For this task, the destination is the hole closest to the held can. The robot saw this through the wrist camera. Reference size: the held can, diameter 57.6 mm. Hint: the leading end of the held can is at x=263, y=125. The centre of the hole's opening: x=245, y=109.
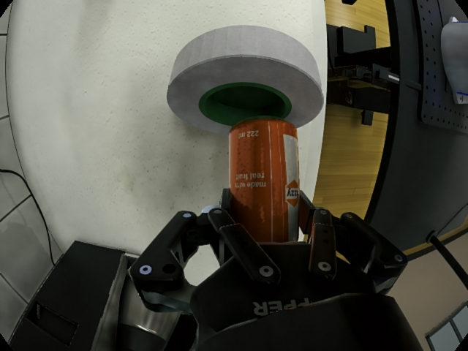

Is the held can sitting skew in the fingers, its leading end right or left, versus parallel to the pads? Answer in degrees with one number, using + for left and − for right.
2

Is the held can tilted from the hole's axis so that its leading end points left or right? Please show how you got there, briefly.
Leading end at x=263, y=125
50 mm back along its center line: x=264, y=184
If it were straight, that would be at x=262, y=183
The difference has a component of 1.8 px right
At about 1.23 px/mm, that's 1.8 / 1.23 = 1.5 mm
Its back end leans asin(1.5 / 50) = 2° that way, so its leading end points left
Answer: Left

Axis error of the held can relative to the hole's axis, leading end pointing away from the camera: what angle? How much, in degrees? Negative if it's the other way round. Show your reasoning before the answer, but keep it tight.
If it were straight, the held can would be seen about 66° from end-on
It's seen about 70° from end-on
Its back end leans 70 - 66 = 4° farther from the camera, so its leading end points closer to the camera
Answer: -4

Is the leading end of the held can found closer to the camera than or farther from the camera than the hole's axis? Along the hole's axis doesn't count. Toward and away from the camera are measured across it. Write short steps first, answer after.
Leading end at x=263, y=125, hole at x=245, y=109
Gap along the axis ≈ 5.0 mm
Pushed straight in, it lands at x=263, y=120
Its miss has a component of 10.8 px farther from the camera
Scale that way ≈ 0.54 px/mm
Offset = 10.8 / 0.54 = 20.0 mm
Answer: Farther

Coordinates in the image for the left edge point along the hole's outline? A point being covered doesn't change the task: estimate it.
x=205, y=110

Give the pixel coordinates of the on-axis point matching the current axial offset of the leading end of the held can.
x=244, y=115

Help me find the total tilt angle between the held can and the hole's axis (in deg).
4°
